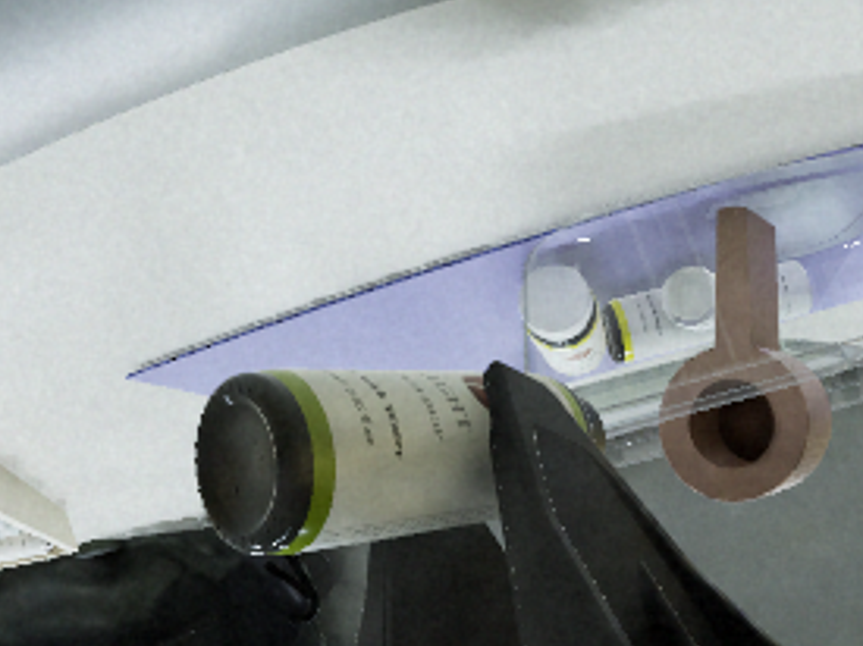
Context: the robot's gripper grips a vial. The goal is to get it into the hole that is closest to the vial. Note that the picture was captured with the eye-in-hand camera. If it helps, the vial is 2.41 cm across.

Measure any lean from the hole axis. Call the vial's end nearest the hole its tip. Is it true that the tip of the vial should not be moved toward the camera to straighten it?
Yes

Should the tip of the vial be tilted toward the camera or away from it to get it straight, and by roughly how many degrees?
Away from the camera, 7.4°

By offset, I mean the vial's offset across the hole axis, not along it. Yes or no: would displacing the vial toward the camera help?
No

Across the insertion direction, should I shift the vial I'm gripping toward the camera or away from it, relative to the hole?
I should shift it away from the camera.
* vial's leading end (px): (568, 439)
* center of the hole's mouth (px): (731, 423)
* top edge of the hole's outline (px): (727, 378)
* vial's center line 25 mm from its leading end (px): (475, 446)
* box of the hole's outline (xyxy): [688, 378, 774, 468]
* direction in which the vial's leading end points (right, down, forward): [0.61, -0.03, 0.79]
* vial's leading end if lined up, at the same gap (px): (546, 438)
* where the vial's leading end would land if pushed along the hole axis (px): (745, 423)
